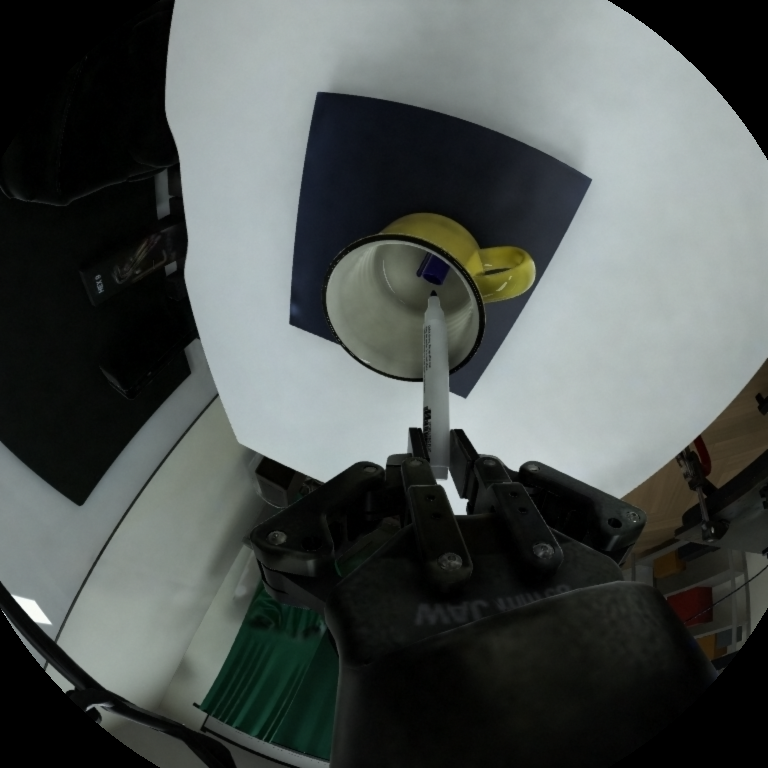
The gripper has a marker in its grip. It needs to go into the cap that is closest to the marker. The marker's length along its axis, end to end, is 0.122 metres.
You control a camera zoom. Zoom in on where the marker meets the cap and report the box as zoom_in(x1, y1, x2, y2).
zoom_in(380, 250, 480, 350)
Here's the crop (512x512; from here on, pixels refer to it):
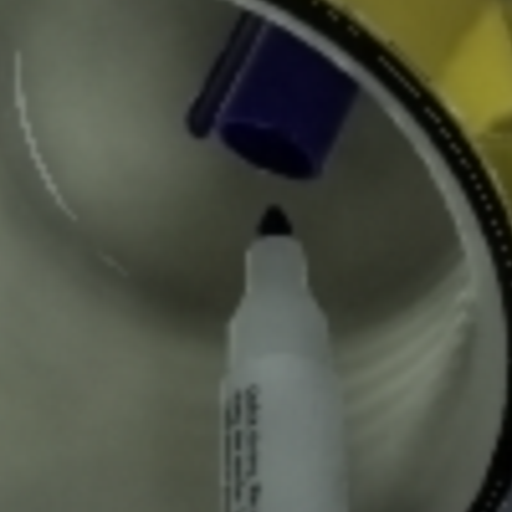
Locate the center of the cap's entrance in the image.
(266,150)
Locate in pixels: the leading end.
(273,207)
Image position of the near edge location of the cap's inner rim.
(275,132)
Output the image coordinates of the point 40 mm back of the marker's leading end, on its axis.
(283,469)
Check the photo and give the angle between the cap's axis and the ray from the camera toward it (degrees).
67.6°
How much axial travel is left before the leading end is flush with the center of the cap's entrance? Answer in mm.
5.6 mm
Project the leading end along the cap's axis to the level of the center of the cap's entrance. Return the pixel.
(290,172)
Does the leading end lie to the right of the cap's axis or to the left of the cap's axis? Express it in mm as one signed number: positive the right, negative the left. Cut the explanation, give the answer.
4.1
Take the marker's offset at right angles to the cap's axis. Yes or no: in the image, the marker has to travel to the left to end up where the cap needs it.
Yes
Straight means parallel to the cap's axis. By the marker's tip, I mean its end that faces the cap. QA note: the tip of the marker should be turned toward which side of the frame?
Right
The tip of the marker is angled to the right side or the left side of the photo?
It is angled to the left side.
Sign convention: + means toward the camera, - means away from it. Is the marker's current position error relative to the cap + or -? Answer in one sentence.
The error is -.
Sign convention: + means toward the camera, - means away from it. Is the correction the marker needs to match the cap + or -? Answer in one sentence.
The correction is +.
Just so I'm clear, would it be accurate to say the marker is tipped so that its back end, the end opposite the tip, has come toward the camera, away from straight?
Yes
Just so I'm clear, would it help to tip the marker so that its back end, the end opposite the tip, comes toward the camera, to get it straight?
No
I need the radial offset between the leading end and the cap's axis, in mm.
5.3 mm
